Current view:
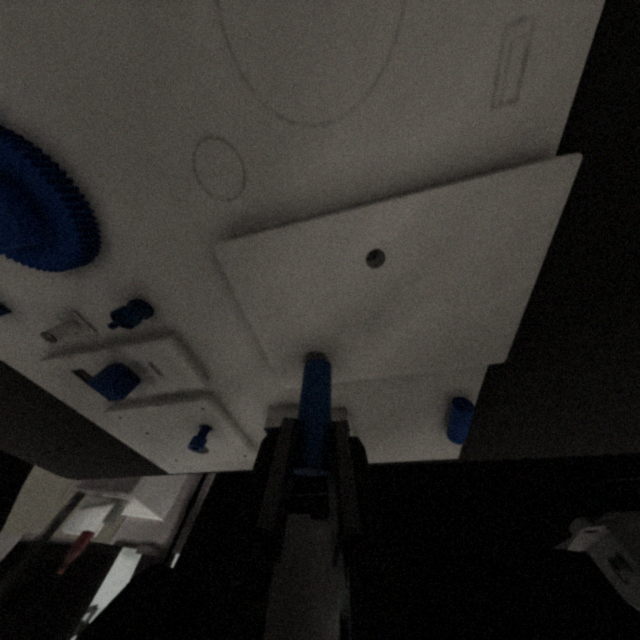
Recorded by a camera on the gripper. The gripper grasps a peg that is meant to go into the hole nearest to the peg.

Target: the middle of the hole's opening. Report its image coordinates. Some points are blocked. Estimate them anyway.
(315, 361)

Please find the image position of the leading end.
(317, 365)

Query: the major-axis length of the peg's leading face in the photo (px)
27 px

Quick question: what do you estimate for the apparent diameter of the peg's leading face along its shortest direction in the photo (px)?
16 px

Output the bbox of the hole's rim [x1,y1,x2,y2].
[303, 351, 328, 370]

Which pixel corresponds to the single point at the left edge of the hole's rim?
(302, 360)

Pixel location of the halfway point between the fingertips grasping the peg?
(312, 447)

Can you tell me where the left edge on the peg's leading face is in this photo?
(304, 364)

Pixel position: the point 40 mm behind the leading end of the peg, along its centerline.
(313, 443)

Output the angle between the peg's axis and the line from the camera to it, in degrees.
56°

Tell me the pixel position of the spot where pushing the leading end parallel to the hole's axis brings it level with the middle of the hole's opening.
(318, 351)

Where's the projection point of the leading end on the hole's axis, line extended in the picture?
(314, 375)

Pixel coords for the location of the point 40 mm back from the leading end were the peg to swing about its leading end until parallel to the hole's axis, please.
(313, 436)

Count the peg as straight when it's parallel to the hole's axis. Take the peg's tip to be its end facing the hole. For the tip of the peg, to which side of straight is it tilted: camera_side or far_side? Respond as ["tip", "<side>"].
["tip", "camera_side"]

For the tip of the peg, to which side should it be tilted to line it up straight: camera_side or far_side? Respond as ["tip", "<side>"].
["tip", "far_side"]

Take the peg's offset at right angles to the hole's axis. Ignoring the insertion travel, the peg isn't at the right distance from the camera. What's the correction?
Move it farther from the camera.

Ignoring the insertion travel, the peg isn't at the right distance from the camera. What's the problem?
It's too close to the camera.
